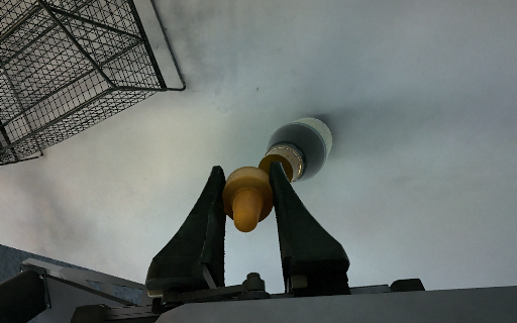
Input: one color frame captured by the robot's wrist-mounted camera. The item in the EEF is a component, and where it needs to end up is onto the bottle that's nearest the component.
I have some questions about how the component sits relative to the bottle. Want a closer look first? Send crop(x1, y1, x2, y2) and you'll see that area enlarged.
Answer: crop(160, 100, 340, 280)
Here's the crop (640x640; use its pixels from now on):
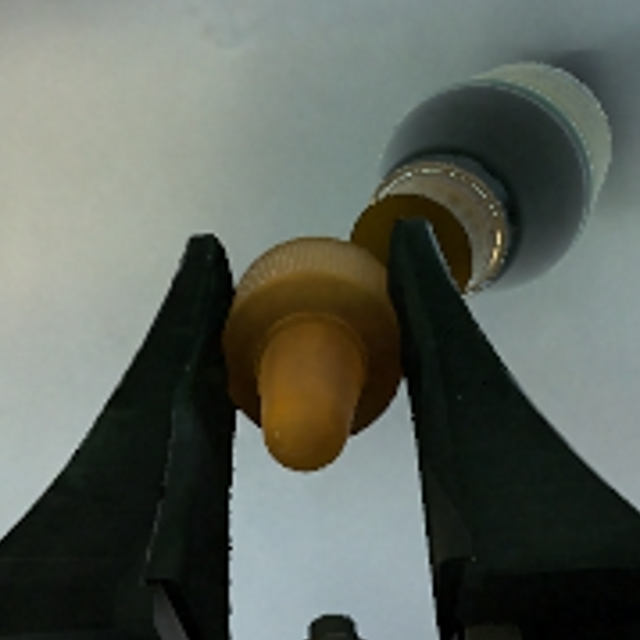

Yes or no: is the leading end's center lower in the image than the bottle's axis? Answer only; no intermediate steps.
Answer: yes

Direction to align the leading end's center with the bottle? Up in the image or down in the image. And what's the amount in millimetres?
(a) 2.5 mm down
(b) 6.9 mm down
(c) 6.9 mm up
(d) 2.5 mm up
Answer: c

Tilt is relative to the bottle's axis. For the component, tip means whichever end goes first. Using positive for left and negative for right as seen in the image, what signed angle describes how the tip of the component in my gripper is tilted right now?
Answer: 19°

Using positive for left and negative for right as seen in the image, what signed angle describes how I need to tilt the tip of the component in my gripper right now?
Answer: -19°
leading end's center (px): (317, 317)
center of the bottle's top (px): (409, 257)
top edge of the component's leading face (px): (316, 234)
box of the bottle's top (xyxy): [347, 192, 473, 319]
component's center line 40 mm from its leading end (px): (305, 425)
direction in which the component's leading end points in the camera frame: [0.00, -0.26, 0.97]
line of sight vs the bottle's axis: 22°
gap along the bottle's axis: 20.1 mm
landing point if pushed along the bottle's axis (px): (353, 285)
